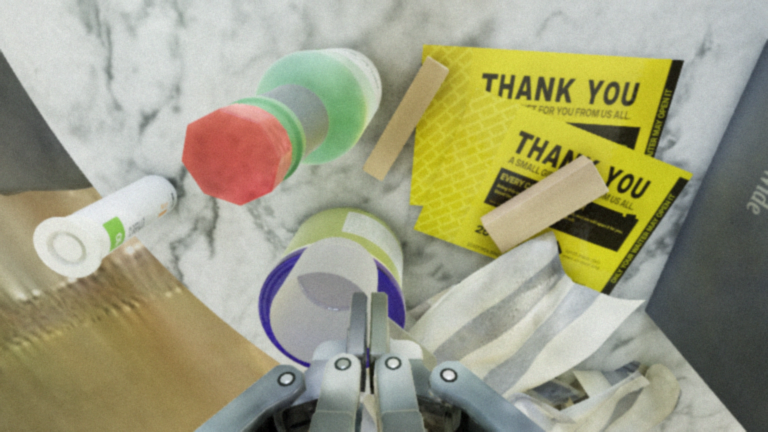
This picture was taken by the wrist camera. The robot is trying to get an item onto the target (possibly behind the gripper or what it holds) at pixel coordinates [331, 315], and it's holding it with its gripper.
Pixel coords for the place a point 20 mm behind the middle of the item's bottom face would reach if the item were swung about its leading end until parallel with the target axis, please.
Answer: x=331, y=294
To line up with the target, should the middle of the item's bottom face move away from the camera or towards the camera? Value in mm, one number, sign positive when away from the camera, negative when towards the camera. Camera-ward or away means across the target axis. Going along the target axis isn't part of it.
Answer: 32.2
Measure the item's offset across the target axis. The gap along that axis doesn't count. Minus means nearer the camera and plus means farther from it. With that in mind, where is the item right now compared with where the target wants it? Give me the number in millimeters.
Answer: -32.2 mm
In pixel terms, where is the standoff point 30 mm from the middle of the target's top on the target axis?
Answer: x=321, y=350
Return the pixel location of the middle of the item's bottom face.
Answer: x=337, y=273
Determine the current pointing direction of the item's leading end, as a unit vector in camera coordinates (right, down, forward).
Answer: [0.03, -0.29, 0.96]
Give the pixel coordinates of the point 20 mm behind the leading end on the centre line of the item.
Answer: x=332, y=290
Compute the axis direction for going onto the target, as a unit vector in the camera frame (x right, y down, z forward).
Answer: [0.05, -0.38, 0.92]
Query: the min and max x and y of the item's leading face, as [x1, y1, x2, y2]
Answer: [297, 236, 377, 309]
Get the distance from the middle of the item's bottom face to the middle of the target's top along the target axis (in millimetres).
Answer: 6.4
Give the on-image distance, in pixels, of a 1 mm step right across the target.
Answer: 1.7
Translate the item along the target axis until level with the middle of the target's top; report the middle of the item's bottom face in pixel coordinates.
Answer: x=339, y=267
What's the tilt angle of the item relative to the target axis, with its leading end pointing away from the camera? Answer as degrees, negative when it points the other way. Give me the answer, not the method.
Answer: 5
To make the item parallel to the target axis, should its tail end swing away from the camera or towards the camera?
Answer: away
